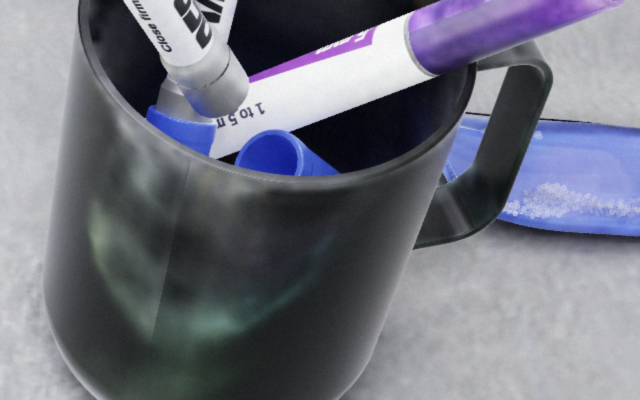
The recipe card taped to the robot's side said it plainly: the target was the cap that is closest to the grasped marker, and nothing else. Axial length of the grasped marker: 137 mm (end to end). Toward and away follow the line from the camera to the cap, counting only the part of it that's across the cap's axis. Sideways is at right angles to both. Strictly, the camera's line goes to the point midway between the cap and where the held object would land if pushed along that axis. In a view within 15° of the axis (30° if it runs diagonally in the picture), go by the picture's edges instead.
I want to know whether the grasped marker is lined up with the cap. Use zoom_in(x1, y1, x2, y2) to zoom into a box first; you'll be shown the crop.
zoom_in(70, 0, 400, 330)
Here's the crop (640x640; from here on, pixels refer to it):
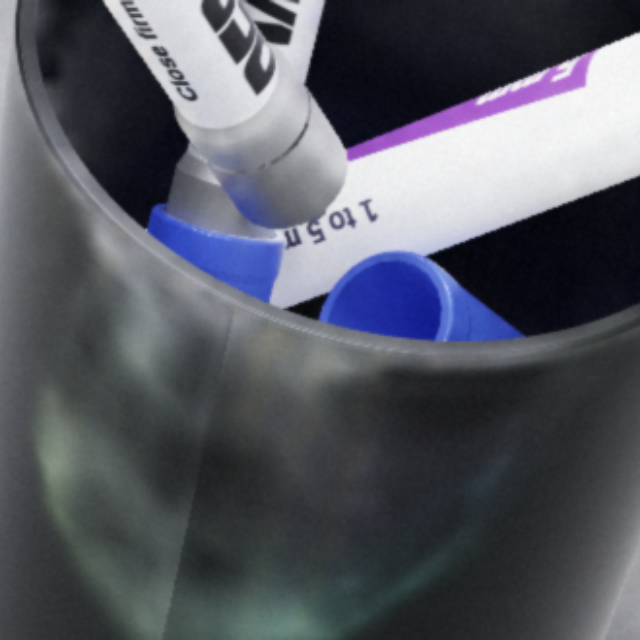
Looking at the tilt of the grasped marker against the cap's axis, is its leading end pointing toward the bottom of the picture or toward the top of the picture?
down
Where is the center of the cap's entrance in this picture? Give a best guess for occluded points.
(384, 321)
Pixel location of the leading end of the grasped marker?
(315, 214)
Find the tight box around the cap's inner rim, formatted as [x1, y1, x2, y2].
[326, 261, 441, 383]
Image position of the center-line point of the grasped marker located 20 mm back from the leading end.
(249, 114)
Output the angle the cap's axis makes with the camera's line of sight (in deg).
35°
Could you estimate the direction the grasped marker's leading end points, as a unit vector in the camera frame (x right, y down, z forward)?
[0.31, 0.48, 0.82]
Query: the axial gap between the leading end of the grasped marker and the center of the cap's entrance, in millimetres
23.5 mm
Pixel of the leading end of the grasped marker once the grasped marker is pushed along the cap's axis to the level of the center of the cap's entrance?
(416, 289)
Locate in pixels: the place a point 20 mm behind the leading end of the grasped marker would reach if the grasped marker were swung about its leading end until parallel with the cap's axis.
(222, 145)
